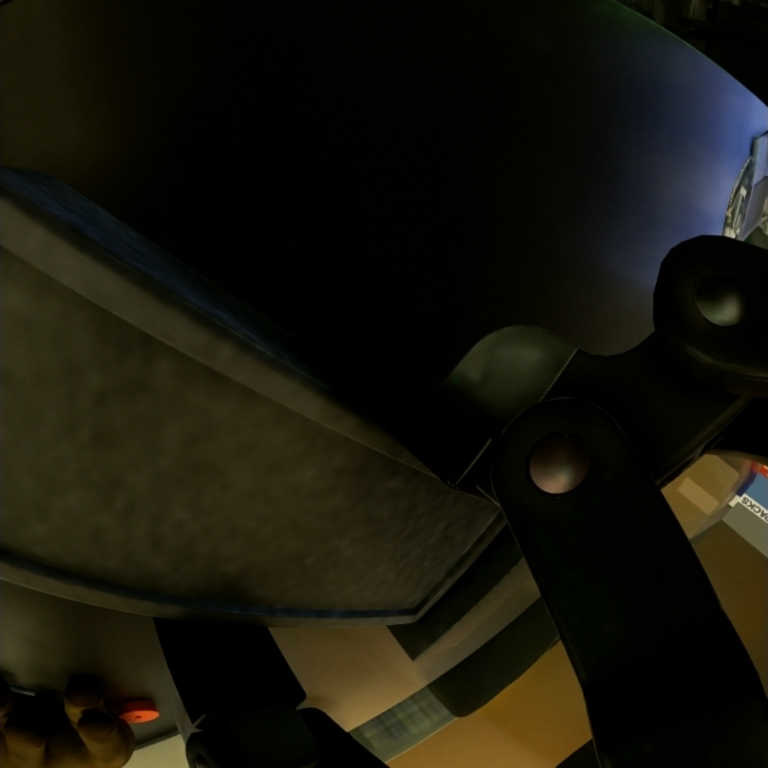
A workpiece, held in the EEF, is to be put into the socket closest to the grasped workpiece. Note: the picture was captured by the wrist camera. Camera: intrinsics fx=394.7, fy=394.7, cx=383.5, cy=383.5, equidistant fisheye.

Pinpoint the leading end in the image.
[442, 534]
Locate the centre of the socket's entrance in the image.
[446, 534]
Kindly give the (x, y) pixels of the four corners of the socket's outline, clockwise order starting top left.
[468, 441], [539, 503], [420, 625], [367, 556]
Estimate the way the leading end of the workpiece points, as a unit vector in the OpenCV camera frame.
[0.61, 0.41, 0.67]
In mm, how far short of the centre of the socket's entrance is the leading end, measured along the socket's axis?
2.7 mm
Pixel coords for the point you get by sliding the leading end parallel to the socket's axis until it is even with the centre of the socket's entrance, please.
[446, 535]
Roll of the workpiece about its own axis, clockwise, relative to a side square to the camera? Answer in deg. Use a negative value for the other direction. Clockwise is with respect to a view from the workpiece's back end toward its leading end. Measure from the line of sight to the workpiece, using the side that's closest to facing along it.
31.0
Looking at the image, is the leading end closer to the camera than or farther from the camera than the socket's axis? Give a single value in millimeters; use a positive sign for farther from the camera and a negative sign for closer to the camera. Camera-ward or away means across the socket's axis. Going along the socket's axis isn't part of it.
-0.2
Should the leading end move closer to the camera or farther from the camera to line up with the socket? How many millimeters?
0.2 mm farther
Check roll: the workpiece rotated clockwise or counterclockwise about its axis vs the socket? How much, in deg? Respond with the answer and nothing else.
1.2° counterclockwise
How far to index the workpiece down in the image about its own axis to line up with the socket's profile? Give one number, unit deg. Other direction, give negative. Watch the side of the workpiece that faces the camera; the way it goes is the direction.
1.2
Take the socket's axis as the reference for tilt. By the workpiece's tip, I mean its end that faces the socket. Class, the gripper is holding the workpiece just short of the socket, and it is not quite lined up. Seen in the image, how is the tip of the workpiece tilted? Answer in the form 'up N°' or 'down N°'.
down 1.9°
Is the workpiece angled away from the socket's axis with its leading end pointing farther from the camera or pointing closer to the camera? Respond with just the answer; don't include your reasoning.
closer
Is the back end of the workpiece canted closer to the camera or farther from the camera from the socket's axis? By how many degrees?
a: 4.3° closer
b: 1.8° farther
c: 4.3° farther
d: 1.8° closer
c
